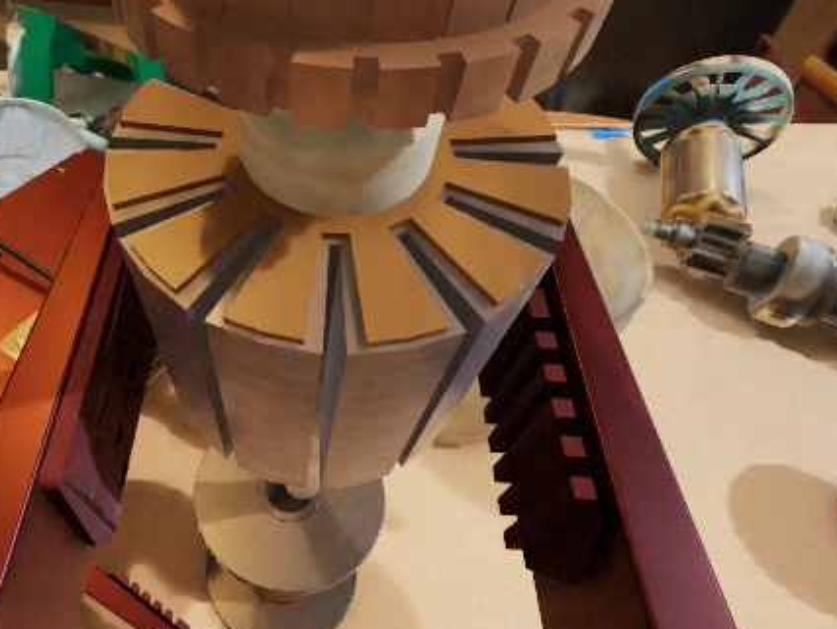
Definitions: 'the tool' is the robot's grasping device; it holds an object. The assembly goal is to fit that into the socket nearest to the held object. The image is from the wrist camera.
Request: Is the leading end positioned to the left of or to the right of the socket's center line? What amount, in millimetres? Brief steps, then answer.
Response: Leading end at (302, 481), socket at (289, 488)
Gap along the axis ≈ 8.9 mm
Pushed straight in, it lands at (300, 495)
Its miss has a component of 11.4 px to the right
Scale that way ≈ 3.49 px/mm
Offset = 11.4 / 3.49 = 3.3 mm
Answer: right, 3.3 mm
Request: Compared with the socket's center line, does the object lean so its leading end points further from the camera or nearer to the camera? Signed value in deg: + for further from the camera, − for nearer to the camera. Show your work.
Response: If it were straight, the object would be seen about 26° from end-on
It's seen about 15° from end-on
Its upper end leans 26 - 15 = 11° nearer to the camera, so its leading end points further from the camera
Answer: 11
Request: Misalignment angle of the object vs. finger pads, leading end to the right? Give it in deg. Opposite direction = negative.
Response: 0
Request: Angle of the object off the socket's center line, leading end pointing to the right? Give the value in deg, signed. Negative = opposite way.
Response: 1
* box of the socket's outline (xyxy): [266, 466, 313, 512]
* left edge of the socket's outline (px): (266, 485)
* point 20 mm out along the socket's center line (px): (293, 454)
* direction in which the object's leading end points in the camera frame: [0.00, 0.54, 0.84]
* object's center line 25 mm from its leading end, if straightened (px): (308, 434)
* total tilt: 11°
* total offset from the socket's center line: 3.7 mm
